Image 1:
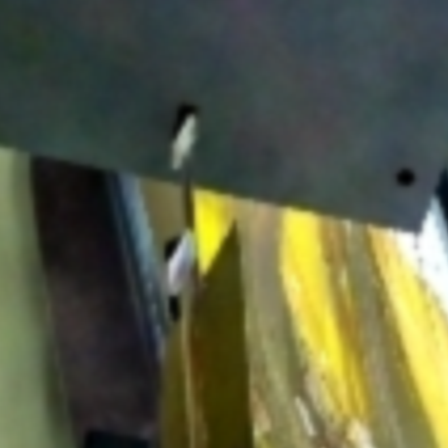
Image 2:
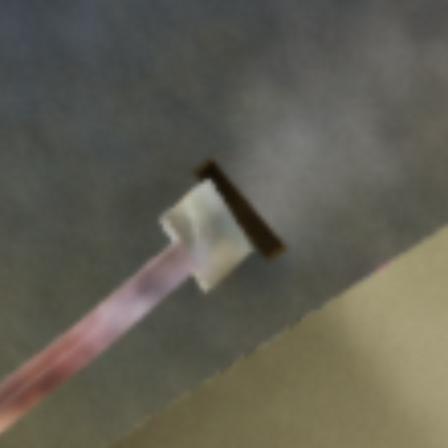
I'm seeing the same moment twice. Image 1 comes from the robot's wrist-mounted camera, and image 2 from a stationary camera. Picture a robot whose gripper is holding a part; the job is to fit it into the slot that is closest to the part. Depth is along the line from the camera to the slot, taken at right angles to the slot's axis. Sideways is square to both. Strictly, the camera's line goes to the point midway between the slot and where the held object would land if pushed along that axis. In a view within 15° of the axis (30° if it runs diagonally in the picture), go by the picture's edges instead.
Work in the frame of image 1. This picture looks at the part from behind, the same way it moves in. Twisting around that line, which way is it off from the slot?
Clockwise.
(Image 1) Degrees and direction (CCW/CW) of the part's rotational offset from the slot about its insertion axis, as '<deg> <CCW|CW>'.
14 CW
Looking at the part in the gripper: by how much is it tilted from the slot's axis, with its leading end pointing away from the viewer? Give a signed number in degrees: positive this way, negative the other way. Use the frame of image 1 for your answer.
1
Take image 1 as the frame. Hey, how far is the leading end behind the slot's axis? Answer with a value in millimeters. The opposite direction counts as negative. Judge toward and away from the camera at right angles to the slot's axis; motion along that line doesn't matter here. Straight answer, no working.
-0.3
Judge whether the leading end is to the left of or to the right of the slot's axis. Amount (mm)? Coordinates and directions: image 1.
Left, 0.2 mm
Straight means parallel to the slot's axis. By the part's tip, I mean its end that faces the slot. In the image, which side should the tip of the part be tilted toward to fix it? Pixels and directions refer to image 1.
Right
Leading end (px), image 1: (183, 132)
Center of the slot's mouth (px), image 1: (184, 130)
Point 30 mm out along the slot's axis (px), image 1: (170, 233)
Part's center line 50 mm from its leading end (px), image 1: (190, 324)
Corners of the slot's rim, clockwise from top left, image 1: (180, 105), (199, 109), (188, 155), (170, 151)
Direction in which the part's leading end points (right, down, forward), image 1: [-0.01, -0.38, 0.92]
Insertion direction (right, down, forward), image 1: [0.07, -0.39, 0.92]
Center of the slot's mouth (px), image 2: (239, 209)
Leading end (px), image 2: (228, 215)
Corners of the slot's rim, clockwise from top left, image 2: (196, 175), (212, 161), (284, 245), (266, 257)
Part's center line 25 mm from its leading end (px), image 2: (33, 381)
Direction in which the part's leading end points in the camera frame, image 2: [0.46, -0.48, 0.75]
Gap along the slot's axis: 1.1 mm
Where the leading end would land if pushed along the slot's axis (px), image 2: (236, 208)
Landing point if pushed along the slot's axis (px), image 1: (183, 129)
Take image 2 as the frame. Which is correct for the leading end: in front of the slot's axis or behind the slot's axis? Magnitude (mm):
Behind, 0.2 mm
